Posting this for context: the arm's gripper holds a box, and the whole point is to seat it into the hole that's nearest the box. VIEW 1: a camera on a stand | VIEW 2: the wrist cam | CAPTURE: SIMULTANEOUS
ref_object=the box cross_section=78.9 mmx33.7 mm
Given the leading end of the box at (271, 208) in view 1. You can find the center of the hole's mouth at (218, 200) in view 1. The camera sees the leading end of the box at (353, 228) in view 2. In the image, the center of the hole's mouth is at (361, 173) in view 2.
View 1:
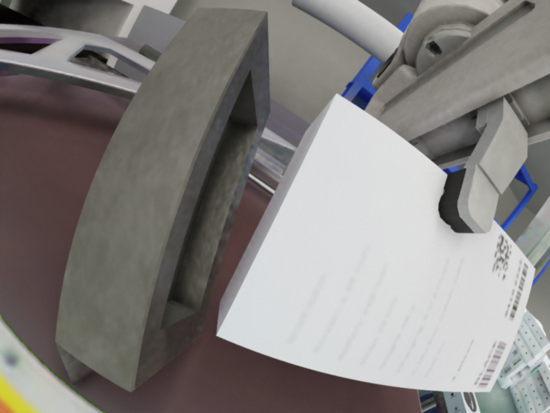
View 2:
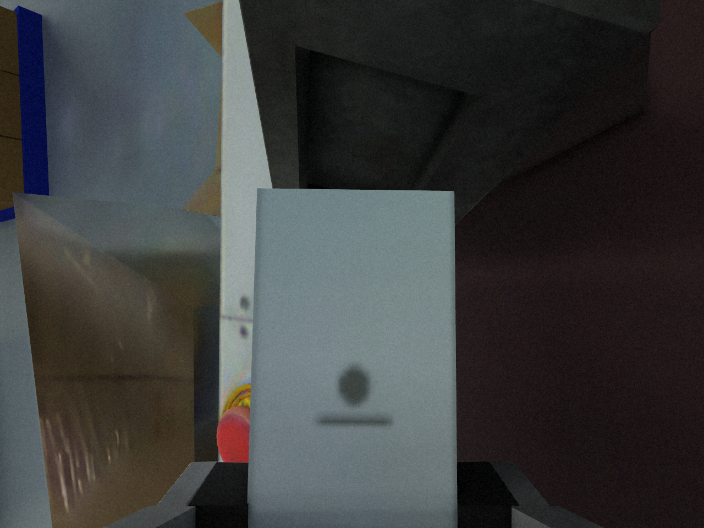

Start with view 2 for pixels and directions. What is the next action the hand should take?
Tilt the box's back end 13° left and 11° closer to the camera, pivoting on its leading end. Twist it 5° clockwise, as seen from its back end. Shift the box 1.4 mm left and 2.1 mm farther from the camera. Then guide it straight in.

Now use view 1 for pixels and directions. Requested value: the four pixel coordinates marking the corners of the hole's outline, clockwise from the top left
(250, 69), (257, 126), (199, 310), (159, 330)

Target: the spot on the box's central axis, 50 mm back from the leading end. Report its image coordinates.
(386, 268)

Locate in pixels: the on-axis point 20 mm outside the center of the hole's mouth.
(277, 215)

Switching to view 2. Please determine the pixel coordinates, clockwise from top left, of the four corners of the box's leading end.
(257, 188), (454, 190), (398, 247), (305, 246)

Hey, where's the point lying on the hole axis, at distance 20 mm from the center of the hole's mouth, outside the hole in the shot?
(345, 238)

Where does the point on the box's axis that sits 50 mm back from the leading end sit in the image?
(350, 421)

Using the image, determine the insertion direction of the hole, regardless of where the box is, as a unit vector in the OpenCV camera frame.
[0.22, -0.94, 0.27]

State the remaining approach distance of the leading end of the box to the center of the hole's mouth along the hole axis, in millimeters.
17.6 mm

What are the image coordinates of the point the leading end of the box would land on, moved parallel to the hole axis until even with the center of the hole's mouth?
(367, 170)

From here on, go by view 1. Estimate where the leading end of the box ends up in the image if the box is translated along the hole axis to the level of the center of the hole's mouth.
(221, 195)
